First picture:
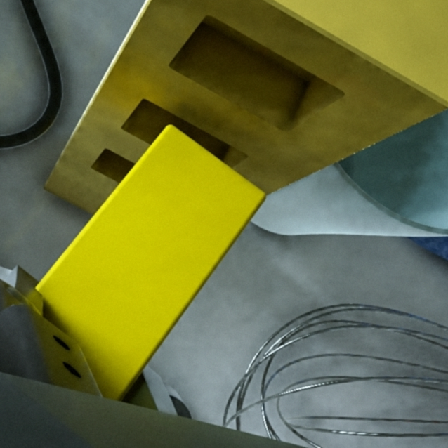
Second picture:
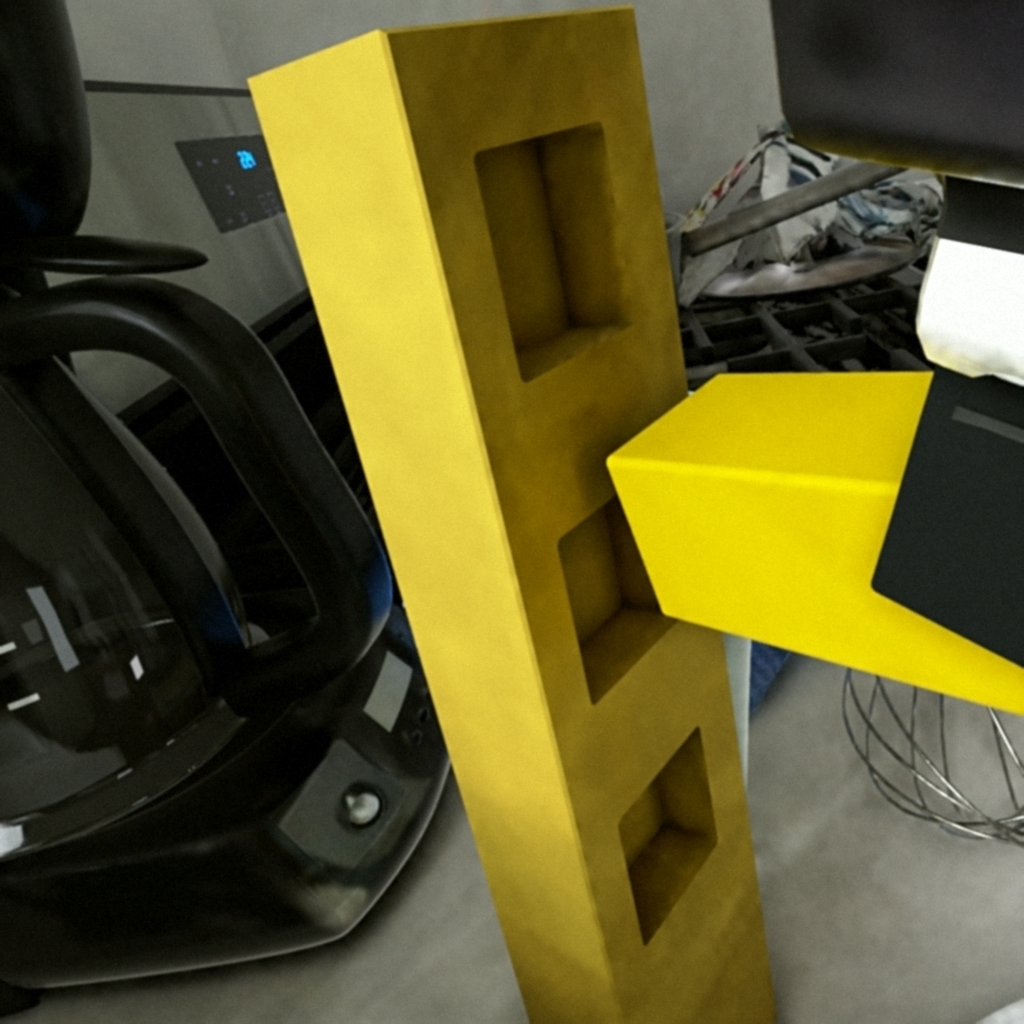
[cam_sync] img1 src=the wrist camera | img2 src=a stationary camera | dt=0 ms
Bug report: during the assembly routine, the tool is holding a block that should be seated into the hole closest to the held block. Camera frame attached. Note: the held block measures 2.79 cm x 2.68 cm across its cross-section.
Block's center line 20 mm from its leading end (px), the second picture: [801, 508]
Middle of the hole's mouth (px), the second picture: [625, 582]
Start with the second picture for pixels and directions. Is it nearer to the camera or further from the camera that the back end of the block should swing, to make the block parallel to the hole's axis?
Further
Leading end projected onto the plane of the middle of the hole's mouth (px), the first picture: [223, 144]
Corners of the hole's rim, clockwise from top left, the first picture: [143, 97], [249, 156], [214, 179], [120, 128]
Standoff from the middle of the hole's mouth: 9.5 mm
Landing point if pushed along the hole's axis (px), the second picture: [637, 488]
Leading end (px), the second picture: [689, 493]
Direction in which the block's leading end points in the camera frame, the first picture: [0.57, -0.73, 0.38]
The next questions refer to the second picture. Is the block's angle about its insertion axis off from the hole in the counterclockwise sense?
Yes.
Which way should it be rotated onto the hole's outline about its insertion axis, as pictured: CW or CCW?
CW
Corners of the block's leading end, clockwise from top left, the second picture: [601, 458], [717, 371], [764, 523], [661, 617]
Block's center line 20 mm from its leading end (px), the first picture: [156, 244]
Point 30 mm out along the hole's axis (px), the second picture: [807, 615]
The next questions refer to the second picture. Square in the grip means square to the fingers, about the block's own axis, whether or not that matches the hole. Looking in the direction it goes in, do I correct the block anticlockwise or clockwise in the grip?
clockwise
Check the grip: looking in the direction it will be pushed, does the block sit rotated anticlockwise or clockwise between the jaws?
It sits rotated anticlockwise between the jaws.
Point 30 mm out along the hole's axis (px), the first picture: [128, 248]
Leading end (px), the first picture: [206, 178]
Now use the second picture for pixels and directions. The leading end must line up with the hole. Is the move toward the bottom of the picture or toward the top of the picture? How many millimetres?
15.2 mm down
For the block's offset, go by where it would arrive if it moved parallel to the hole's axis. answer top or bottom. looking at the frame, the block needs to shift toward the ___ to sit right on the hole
bottom
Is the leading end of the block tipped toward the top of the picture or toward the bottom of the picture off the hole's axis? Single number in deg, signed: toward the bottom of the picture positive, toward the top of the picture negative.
-2
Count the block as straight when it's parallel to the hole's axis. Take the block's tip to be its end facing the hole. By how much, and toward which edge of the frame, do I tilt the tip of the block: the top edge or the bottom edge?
2° toward the bottom edge
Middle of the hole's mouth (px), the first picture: [181, 141]
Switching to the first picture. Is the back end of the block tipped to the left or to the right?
left
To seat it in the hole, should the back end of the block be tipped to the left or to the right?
right
